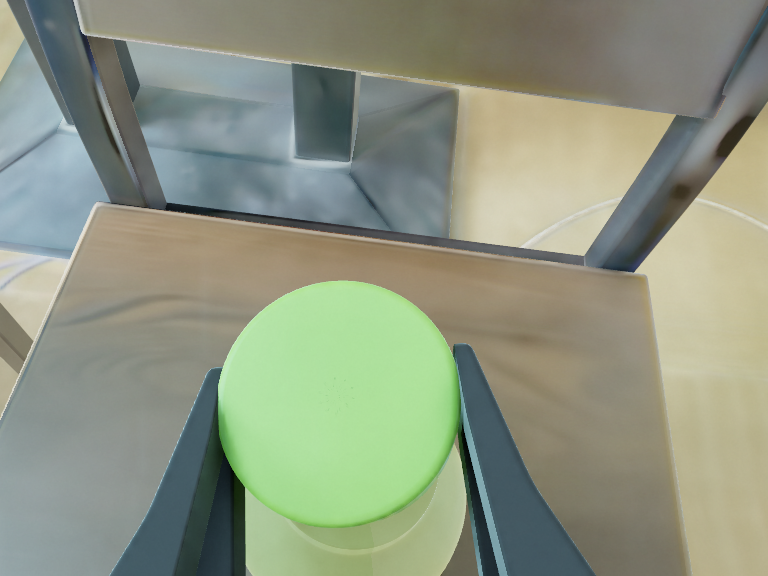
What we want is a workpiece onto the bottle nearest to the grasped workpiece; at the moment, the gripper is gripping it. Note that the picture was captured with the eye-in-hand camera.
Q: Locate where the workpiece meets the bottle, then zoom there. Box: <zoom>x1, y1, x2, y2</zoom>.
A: <zoom>240, 226, 590, 576</zoom>
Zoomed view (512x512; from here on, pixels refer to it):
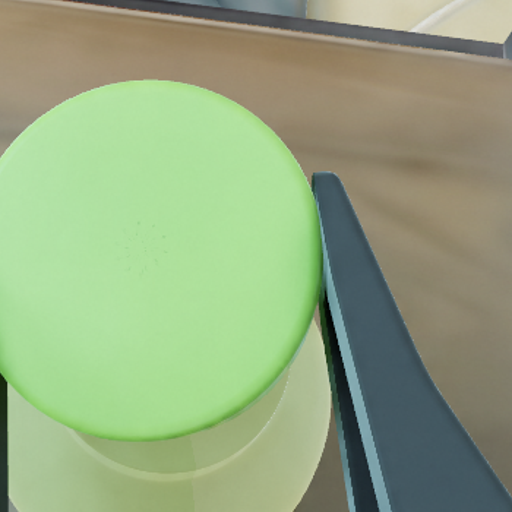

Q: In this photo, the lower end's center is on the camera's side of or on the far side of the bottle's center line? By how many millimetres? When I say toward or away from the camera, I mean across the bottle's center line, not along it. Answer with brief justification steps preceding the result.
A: Lower end at [161, 271], bottle at [169, 338]
Gap along the axis ≈ 14.9 mm
Pushed straight on, it lands at [157, 299]
Its miss has a component of 37.2 px away from the camera
Scale that way ≈ 5.97 px/mm
Offset = 37.2 / 5.97 = 6.2 mm
Answer: 6.2 mm to the far side

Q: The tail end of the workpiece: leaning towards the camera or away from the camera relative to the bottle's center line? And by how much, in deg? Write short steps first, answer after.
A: Lower end at [161, 271]
20 mm back along its center line: [142, 250]
If it were straight, that would be at [167, 225]
The difference has a component of 27.2 px towards the camera
At about 7.07 px/mm, that's 27.2 / 7.07 = 3.8 mm
Its tail end leans asin(3.8 / 20) = 11° that way, so its lower end points away from the camera
Answer: 11 degrees towards
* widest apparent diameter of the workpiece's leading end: 318 px
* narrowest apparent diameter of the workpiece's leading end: 308 px
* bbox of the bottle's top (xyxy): [41, 219, 293, 474]
